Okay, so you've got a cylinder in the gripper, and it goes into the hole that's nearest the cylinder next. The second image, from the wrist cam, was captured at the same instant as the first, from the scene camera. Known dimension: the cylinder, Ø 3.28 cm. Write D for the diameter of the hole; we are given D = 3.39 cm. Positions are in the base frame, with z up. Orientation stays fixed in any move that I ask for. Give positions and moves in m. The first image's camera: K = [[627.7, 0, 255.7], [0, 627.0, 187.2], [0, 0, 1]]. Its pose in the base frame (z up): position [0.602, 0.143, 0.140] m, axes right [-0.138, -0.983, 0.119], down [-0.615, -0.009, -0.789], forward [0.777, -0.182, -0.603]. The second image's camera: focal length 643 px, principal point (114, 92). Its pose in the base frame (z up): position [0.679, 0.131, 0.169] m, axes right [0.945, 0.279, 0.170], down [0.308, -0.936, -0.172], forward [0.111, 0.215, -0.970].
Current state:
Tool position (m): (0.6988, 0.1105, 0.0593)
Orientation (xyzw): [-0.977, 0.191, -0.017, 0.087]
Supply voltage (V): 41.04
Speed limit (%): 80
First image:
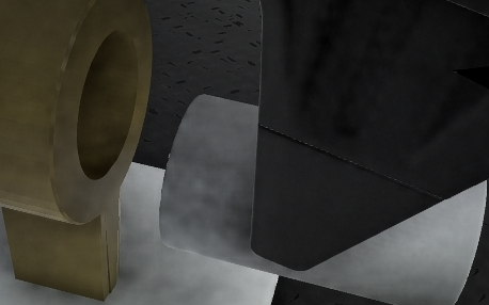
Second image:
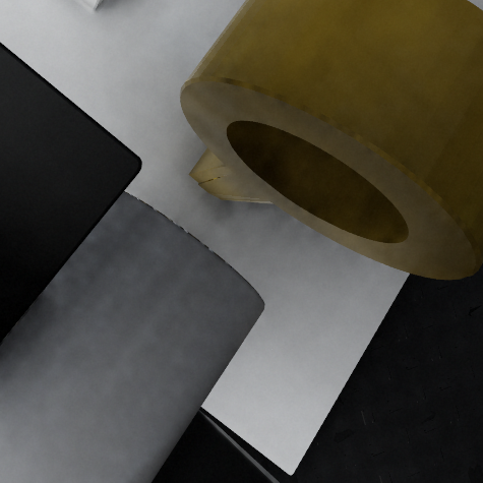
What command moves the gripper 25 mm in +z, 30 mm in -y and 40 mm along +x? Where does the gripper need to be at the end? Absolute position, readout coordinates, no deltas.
(0.7388, 0.0805, 0.0843)
